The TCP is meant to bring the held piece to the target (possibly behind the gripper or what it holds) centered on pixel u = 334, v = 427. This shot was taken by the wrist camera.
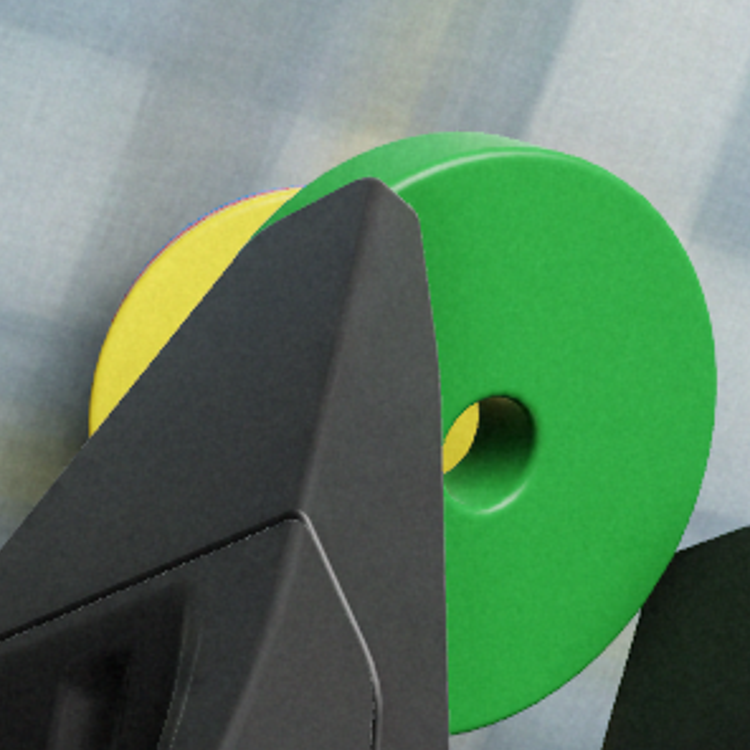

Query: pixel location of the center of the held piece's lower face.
[429, 424]

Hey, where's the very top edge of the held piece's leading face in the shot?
[456, 129]

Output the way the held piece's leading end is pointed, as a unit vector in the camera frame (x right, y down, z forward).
[-0.61, -0.26, 0.75]

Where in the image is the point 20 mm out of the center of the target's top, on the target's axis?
[354, 461]

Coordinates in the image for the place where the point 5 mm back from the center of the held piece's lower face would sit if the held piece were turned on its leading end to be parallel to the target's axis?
[438, 433]

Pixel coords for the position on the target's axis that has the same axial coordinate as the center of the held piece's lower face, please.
[370, 488]

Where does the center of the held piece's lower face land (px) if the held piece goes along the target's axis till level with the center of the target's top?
[382, 375]

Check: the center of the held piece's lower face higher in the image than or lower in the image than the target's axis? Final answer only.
higher

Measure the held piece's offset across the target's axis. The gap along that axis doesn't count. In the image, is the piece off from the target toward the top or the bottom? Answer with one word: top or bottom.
top

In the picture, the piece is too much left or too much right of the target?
Too much right

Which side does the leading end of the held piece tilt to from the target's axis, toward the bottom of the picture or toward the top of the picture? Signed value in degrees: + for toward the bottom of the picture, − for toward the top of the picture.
-10

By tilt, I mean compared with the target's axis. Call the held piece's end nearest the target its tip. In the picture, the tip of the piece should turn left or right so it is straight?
right

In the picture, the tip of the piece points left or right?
left
